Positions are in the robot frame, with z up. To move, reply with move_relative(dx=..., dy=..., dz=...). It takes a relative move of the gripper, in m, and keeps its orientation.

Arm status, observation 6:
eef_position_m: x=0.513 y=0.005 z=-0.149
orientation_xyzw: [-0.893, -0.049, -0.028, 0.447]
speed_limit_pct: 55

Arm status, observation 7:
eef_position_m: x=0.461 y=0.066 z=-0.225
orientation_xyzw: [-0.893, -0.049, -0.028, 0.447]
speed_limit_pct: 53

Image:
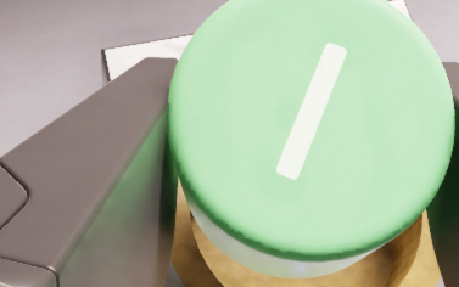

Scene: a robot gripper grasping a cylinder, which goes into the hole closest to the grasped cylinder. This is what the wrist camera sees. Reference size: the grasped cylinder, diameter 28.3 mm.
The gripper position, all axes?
x=0.461 y=0.066 z=-0.225
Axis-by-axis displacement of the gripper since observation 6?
x=-0.052 y=0.061 z=-0.076
